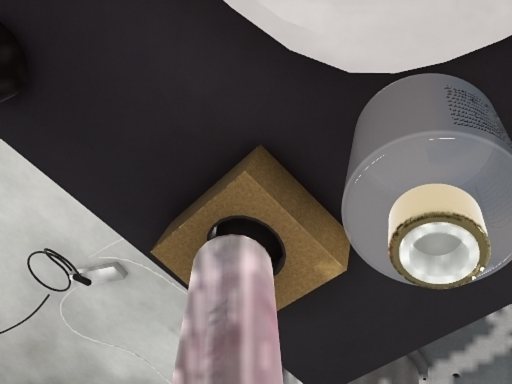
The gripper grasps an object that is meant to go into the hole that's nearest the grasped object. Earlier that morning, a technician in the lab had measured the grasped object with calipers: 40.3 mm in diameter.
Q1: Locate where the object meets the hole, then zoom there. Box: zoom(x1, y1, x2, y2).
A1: zoom(70, 134, 320, 384)
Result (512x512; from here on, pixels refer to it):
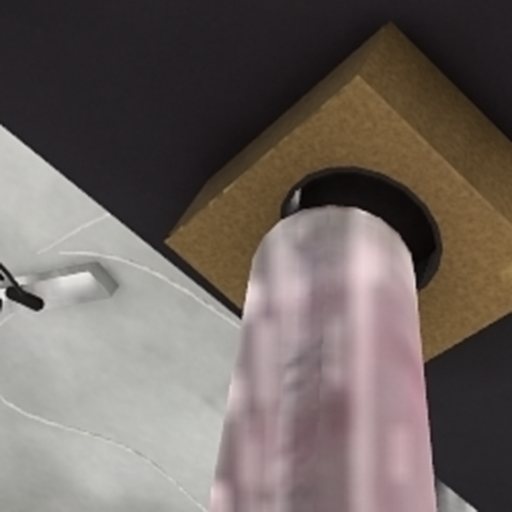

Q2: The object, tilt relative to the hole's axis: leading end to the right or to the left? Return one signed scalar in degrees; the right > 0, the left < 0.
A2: -12

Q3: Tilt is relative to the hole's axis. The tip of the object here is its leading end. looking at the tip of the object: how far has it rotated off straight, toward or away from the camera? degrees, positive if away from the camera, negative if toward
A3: +12°

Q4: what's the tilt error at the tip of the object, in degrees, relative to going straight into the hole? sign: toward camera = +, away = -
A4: -12°

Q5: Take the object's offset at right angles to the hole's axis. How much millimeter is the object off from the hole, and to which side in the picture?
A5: 2 mm to the left

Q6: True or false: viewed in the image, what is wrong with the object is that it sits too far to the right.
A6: False

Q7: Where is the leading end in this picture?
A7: (332, 276)

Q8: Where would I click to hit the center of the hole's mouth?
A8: (359, 237)

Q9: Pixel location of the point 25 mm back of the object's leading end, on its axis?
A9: (330, 338)

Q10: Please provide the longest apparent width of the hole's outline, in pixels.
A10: 155 px

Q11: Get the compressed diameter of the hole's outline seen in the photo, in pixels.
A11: 118 px

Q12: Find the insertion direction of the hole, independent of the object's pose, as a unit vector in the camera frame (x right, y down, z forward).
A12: [0.25, -0.50, 0.83]

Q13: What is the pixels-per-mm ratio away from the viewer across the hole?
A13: 2.9

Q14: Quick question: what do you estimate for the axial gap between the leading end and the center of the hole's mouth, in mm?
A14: 17 mm

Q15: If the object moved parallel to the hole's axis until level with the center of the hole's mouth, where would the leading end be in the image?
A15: (351, 235)

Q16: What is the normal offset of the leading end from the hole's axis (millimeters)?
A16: 2 mm
